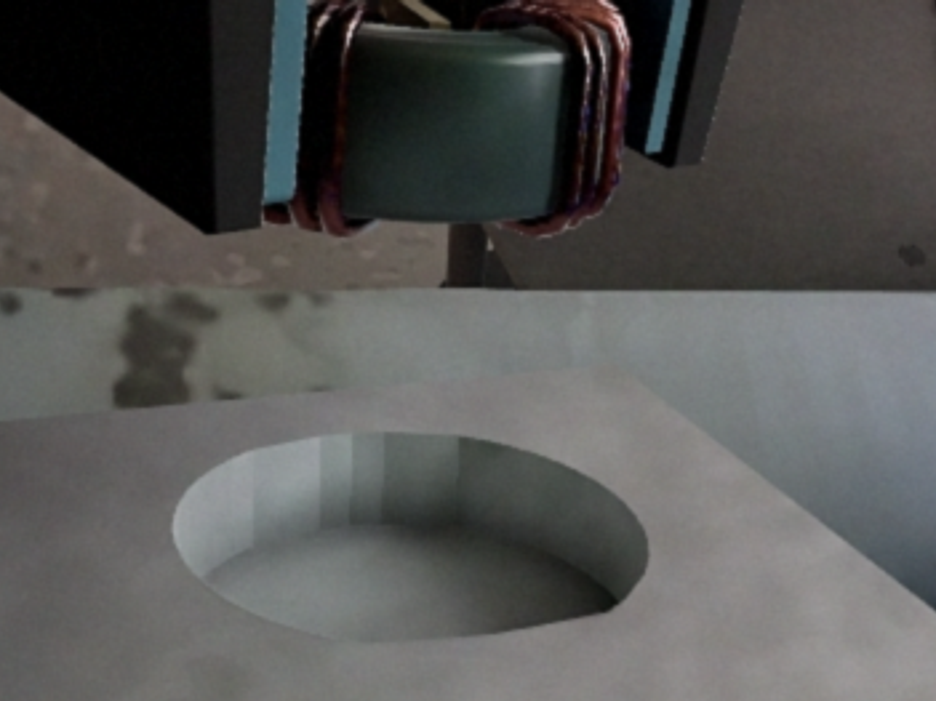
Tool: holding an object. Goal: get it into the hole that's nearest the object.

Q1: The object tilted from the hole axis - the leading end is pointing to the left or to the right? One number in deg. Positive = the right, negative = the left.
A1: 1
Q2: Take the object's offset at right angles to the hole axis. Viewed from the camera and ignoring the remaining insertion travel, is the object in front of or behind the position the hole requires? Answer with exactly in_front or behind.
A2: behind
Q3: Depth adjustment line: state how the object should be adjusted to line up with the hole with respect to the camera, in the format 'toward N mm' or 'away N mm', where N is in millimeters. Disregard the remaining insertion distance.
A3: toward 4 mm
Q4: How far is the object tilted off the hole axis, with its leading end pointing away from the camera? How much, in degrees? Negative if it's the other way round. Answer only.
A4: 0
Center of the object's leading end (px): (390, 189)
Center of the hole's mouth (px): (419, 527)
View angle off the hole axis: 62°
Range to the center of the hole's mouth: 15.0 cm
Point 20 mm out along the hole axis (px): (429, 315)
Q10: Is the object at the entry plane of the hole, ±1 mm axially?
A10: No
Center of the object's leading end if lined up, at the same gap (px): (435, 208)
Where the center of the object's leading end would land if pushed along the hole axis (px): (379, 504)
